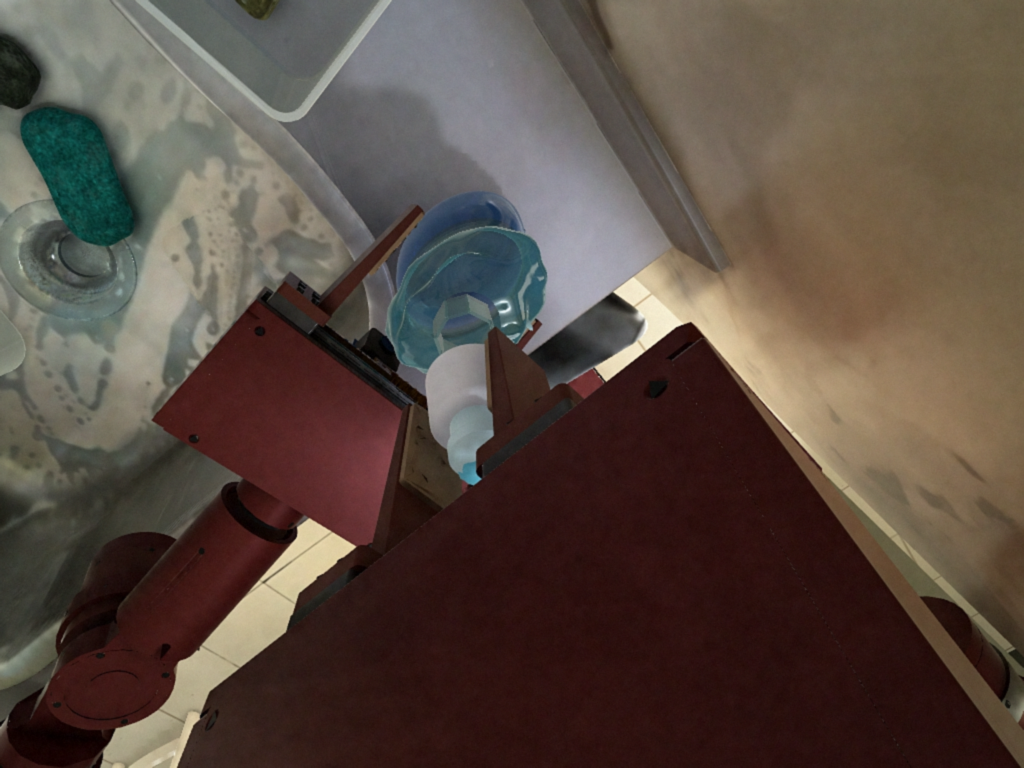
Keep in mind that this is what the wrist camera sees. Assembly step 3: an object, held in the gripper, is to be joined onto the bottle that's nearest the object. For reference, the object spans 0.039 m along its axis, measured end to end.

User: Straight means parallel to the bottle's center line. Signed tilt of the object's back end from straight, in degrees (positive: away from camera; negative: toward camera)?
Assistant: +12.0°
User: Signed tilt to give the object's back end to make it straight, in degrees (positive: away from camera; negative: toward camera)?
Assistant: -12.0°
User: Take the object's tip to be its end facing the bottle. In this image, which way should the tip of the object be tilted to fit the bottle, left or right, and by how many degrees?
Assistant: Right, 1.6 degrees
